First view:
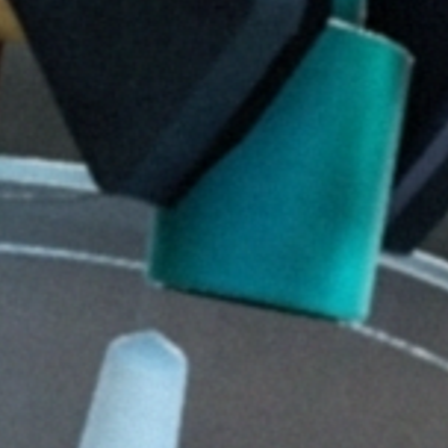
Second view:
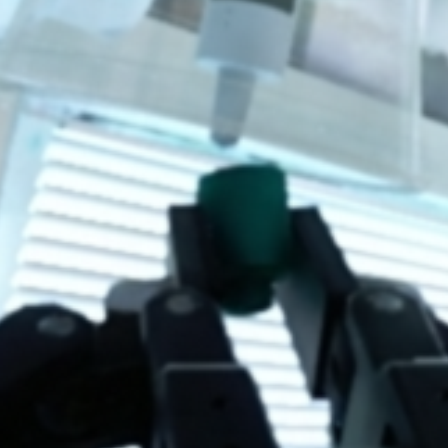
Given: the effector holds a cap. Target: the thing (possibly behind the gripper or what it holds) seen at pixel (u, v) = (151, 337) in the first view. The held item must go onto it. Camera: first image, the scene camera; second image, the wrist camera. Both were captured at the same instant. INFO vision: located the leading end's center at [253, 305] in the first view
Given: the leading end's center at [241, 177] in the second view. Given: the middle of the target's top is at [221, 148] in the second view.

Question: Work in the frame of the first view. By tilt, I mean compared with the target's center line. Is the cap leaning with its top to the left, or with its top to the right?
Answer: Top to the left
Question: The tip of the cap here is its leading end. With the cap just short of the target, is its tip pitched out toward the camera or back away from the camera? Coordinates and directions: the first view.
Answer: Out toward the camera
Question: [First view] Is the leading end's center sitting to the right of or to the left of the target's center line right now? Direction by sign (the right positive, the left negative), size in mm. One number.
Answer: +6.9
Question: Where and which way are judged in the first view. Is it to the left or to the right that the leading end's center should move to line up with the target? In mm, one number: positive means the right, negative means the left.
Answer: -6.9
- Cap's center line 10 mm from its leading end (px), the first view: [273, 172]
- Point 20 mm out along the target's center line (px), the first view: [203, 86]
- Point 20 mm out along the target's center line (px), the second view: [199, 250]
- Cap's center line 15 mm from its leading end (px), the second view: [244, 250]
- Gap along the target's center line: 4.3 mm
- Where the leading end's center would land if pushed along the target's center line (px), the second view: [245, 155]
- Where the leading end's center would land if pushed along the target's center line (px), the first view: [241, 358]
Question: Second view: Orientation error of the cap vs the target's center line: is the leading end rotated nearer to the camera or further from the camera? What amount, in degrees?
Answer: Further, 19°
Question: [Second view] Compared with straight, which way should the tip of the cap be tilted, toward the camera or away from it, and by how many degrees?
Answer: Toward the camera, 19°
